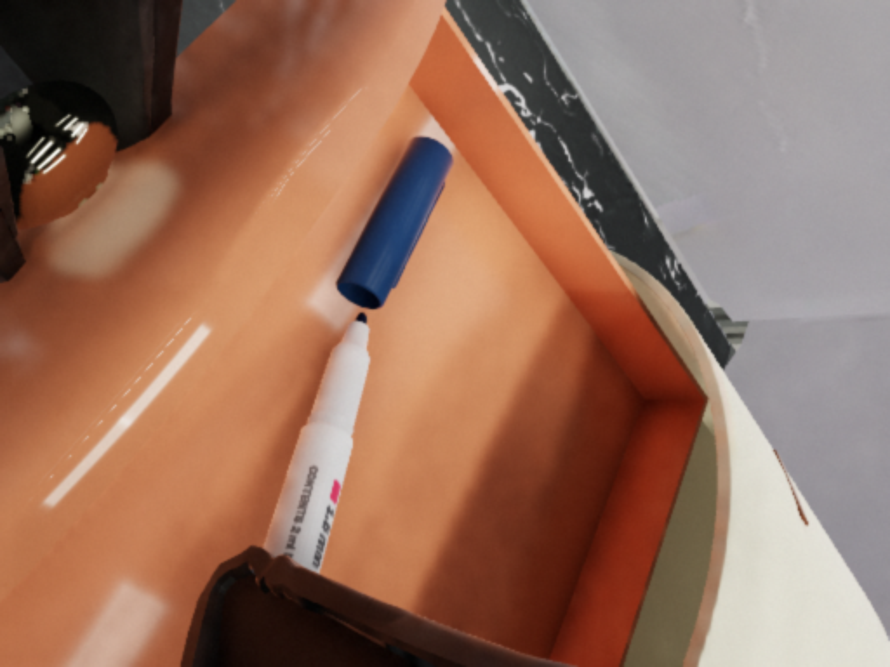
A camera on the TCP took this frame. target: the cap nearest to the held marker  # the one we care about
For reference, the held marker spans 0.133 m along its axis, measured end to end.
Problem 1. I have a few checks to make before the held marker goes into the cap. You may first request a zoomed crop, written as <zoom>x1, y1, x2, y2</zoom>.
<zoom>230, 230, 410, 410</zoom>
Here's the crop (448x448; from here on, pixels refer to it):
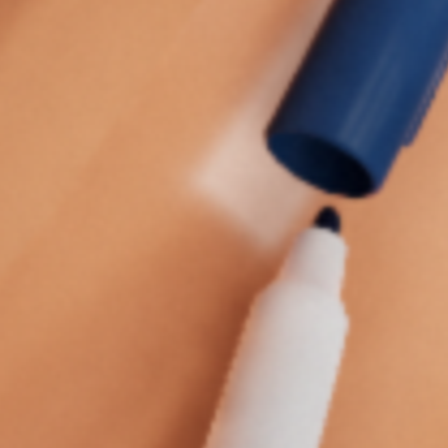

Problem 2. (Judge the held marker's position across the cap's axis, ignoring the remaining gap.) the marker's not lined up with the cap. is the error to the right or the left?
to the right

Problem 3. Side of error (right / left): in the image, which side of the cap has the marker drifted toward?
Right

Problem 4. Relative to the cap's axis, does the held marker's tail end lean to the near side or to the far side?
Near side

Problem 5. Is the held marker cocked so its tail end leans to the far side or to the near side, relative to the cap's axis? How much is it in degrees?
Near side, 21 degrees

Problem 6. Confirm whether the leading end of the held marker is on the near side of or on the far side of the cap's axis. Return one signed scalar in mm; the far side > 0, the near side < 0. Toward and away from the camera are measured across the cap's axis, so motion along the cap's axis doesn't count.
+1.6
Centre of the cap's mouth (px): [321, 164]
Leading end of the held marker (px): [331, 208]
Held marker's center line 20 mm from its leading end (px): [279, 387]
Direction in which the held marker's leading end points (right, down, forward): [0.13, -0.72, 0.68]
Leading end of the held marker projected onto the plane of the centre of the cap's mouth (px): [343, 184]
